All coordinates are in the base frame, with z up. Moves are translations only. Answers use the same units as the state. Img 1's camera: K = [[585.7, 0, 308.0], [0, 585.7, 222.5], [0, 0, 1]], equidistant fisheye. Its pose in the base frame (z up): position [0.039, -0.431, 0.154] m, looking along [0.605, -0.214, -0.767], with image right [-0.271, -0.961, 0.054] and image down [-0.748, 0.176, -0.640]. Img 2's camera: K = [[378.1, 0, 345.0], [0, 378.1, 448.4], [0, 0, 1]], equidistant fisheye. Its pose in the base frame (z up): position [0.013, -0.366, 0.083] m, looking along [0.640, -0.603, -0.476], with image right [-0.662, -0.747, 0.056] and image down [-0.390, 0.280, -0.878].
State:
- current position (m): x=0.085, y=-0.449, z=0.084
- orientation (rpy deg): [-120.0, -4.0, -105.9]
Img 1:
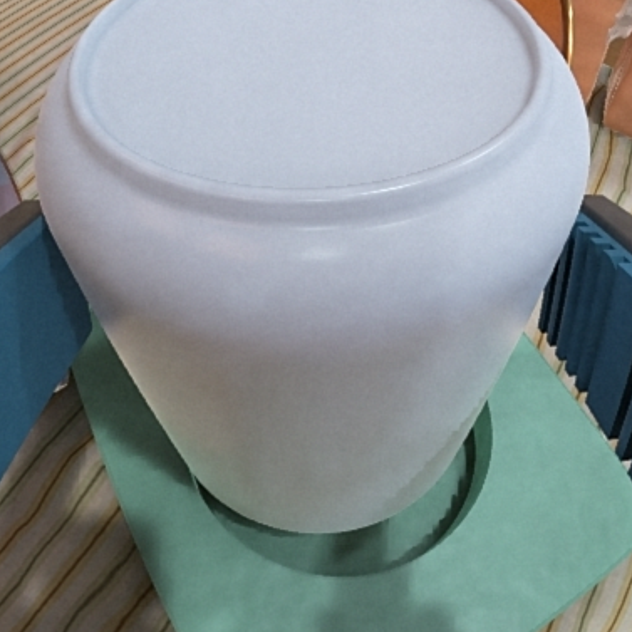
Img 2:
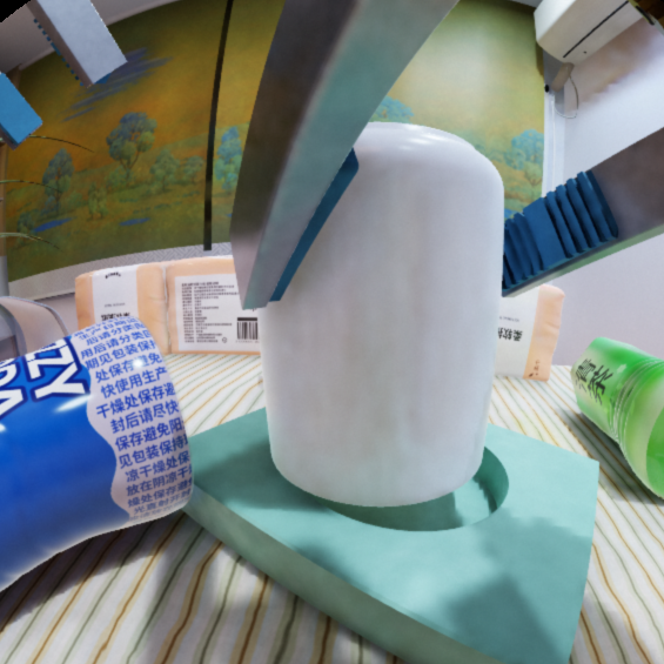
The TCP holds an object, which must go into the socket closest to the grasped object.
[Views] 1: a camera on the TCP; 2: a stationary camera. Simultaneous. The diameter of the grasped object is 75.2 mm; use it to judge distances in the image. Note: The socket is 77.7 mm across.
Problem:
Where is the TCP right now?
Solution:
x=0.085, y=-0.449, z=0.084
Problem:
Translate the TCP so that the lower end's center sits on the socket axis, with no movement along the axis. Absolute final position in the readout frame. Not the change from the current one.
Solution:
x=0.075, y=-0.452, z=0.084
